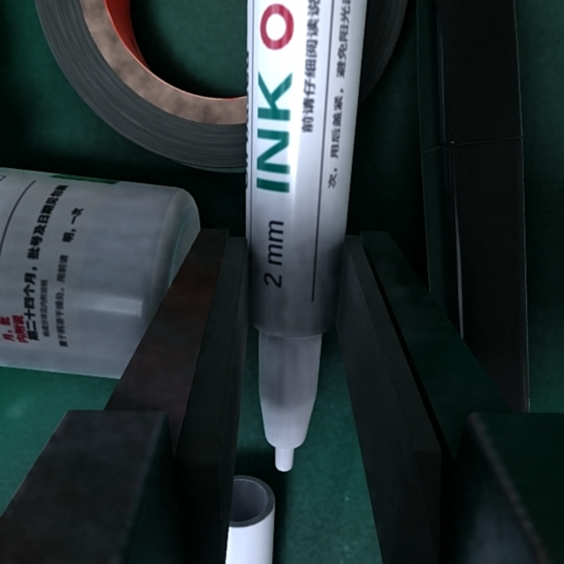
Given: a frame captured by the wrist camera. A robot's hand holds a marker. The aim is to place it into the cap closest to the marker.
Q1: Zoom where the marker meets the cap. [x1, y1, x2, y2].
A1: [100, 224, 440, 564]
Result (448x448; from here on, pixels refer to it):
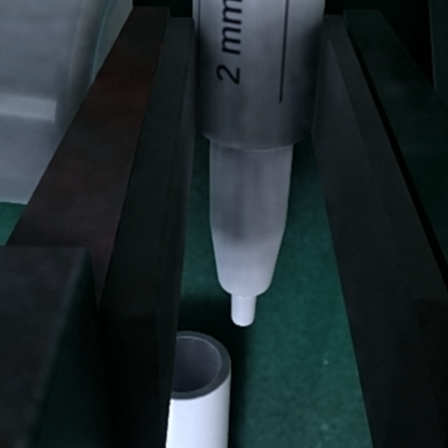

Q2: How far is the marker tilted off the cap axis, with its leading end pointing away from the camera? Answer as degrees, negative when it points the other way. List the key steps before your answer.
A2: If it were straight, the marker would be seen about 50° from end-on
It's seen about 46° from end-on
Its back end leans 50 - 46 = 4° nearer to the camera, so its leading end points further from the camera
Final answer: 4

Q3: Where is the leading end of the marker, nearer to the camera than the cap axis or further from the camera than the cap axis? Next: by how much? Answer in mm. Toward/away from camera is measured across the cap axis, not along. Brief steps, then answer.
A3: Leading end at [242, 323], cap at [184, 362]
Gap along the axis ≈ 12.7 mm
Pushed straight in, it lands at [239, 393]
Its miss has a component of 30.5 px nearer to the camera
Scale that way ≈ 5.06 px/mm
Offset = 30.5 / 5.06 = 6.0 mm
Final answer: 6.0 mm nearer
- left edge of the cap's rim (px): [148, 362]
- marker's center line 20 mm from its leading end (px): [248, 205]
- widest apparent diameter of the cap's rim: 72 px
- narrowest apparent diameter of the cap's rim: 53 px
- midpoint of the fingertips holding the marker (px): [254, 70]
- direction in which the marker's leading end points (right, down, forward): [-0.04, 0.92, 0.39]
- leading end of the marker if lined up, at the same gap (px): [184, 295]
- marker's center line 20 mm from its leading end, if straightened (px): [247, 198]
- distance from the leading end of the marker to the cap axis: 10.5 mm
